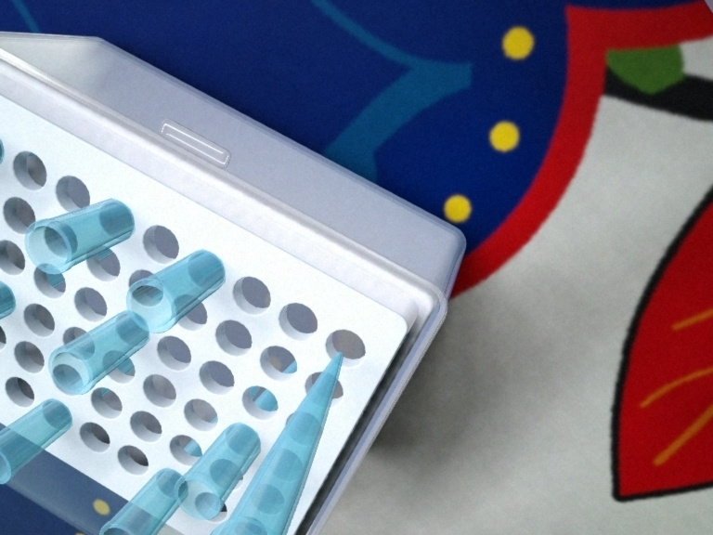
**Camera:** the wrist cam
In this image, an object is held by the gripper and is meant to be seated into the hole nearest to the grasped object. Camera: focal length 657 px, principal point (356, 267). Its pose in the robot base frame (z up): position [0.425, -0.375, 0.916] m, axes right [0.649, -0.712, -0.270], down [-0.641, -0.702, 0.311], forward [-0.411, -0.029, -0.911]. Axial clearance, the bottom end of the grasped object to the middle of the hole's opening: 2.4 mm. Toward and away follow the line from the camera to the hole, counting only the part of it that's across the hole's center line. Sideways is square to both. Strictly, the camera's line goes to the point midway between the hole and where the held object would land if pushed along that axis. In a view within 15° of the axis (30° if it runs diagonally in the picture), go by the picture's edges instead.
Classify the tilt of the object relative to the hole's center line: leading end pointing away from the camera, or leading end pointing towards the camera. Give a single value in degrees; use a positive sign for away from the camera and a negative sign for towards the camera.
4
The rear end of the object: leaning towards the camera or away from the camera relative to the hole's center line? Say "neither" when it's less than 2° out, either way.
towards
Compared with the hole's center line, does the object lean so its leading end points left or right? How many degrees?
left, 4°
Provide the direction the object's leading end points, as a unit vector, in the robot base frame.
[-0.08, 0.06, -1.00]
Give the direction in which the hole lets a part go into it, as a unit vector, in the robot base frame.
[0.00, 0.00, -1.00]
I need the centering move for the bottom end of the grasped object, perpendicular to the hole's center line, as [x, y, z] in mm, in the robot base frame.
[0.4, -0.1, 0.0]
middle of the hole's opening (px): (345, 349)
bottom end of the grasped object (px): (339, 355)
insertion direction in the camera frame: [0.27, -0.31, 0.91]
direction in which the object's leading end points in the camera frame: [0.18, -0.30, 0.94]
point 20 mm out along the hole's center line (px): (310, 401)
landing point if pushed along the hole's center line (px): (343, 350)
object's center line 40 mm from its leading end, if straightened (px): (251, 486)
